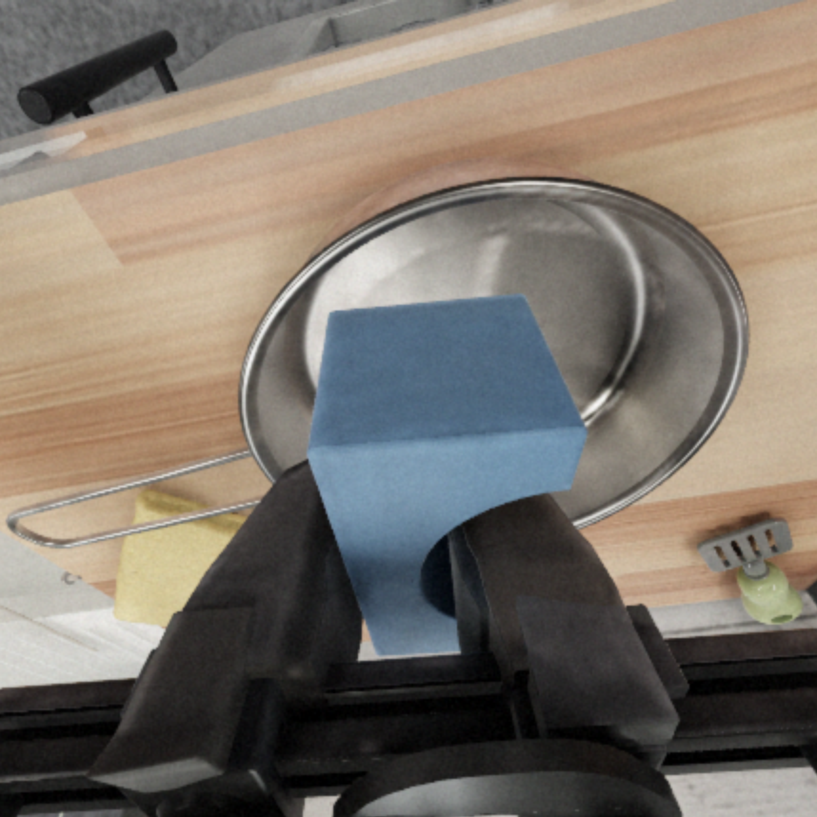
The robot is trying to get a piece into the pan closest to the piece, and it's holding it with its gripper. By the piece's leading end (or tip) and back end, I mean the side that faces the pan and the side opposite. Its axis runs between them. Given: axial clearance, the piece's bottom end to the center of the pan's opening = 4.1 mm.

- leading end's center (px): (432, 444)
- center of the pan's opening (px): (486, 440)
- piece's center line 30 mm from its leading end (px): (448, 582)
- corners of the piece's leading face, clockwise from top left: (326, 309), (526, 291), (497, 525), (377, 534)
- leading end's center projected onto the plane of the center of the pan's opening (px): (431, 429)
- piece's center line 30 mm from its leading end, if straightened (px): (450, 585)
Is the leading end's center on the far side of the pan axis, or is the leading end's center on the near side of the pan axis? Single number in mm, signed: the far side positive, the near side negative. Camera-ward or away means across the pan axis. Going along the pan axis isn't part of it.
-6.3
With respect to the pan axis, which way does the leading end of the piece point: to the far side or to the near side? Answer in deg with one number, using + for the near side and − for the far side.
-2
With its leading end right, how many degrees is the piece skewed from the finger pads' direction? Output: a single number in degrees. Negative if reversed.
0
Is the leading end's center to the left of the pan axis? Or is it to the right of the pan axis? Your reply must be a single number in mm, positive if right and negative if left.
-10.9
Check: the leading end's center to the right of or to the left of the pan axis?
left
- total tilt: 2°
